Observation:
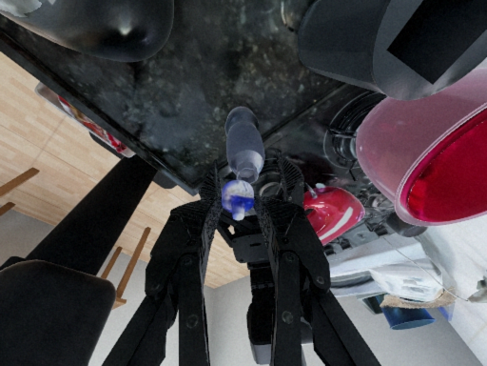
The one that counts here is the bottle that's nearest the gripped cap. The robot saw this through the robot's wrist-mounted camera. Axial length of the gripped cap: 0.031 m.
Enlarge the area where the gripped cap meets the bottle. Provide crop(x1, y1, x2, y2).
crop(190, 130, 290, 230)
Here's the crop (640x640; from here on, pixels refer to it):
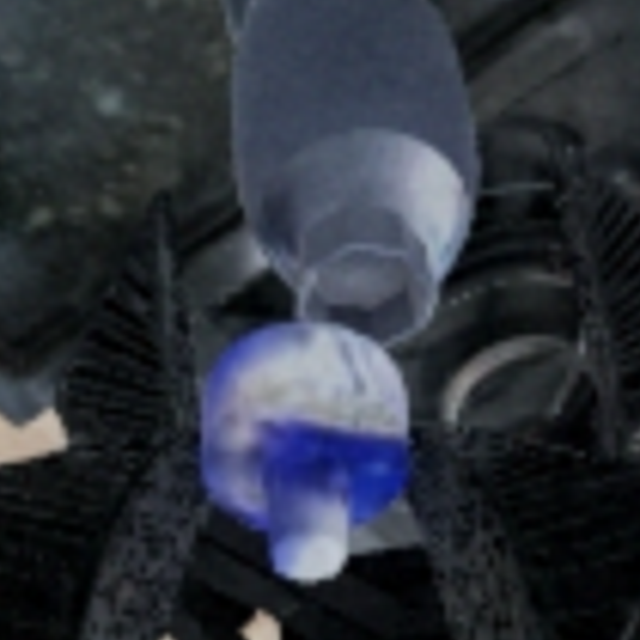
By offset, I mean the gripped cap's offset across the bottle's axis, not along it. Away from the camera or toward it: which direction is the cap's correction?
Away from the camera.
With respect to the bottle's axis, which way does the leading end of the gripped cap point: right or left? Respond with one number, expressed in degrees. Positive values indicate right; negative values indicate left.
1
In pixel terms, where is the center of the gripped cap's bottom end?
(304, 398)
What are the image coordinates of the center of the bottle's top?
(365, 300)
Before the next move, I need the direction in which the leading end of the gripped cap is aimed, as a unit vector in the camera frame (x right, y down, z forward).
[-0.04, -0.61, 0.79]
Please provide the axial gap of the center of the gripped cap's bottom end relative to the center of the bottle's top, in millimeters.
30
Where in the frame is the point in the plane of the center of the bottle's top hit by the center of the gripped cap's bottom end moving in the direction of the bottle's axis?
(299, 282)
